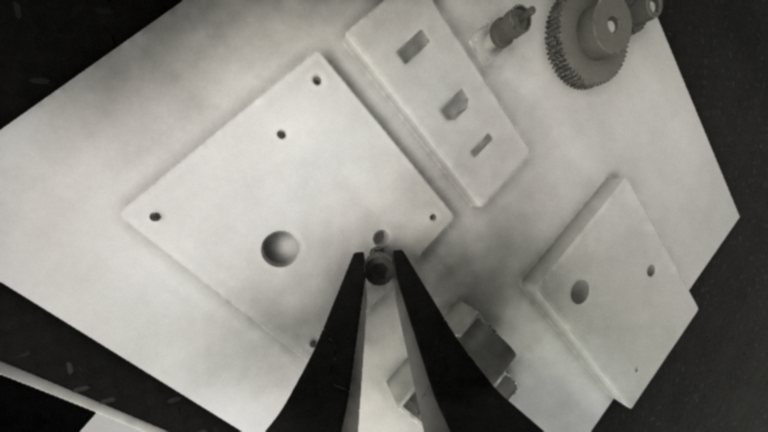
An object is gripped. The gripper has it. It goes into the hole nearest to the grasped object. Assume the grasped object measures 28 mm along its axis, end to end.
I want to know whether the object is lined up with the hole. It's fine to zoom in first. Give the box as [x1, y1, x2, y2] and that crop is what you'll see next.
[340, 210, 440, 310]
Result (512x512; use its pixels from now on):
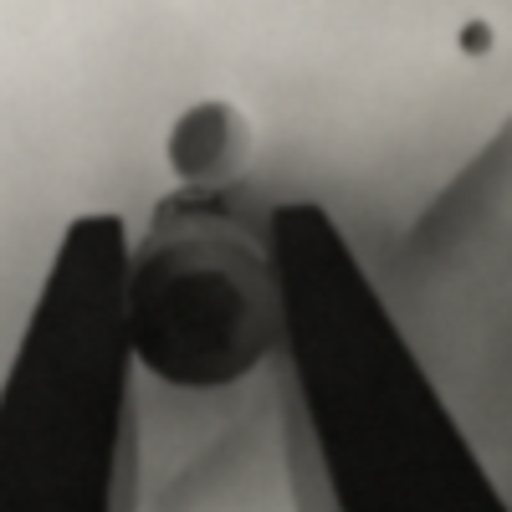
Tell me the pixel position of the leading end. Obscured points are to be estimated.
x=191, y=224
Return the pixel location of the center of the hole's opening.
x=213, y=146
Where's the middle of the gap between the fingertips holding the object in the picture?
x=181, y=243
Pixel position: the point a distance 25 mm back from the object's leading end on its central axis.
x=200, y=300
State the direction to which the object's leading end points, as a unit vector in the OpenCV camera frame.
[-0.06, -0.12, 0.99]
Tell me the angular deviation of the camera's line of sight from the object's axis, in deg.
14.8 degrees
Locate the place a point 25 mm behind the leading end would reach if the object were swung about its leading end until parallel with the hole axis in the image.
x=275, y=288
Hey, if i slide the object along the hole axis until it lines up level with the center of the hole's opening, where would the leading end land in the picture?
x=183, y=218
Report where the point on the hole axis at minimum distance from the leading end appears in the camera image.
x=221, y=150
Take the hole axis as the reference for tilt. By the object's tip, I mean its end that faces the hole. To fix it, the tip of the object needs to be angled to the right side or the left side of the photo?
It needs to be angled to the left side.
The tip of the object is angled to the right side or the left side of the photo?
It is angled to the right side.
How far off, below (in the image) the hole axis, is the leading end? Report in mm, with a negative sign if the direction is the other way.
7.4
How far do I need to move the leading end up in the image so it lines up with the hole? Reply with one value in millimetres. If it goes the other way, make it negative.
7.4
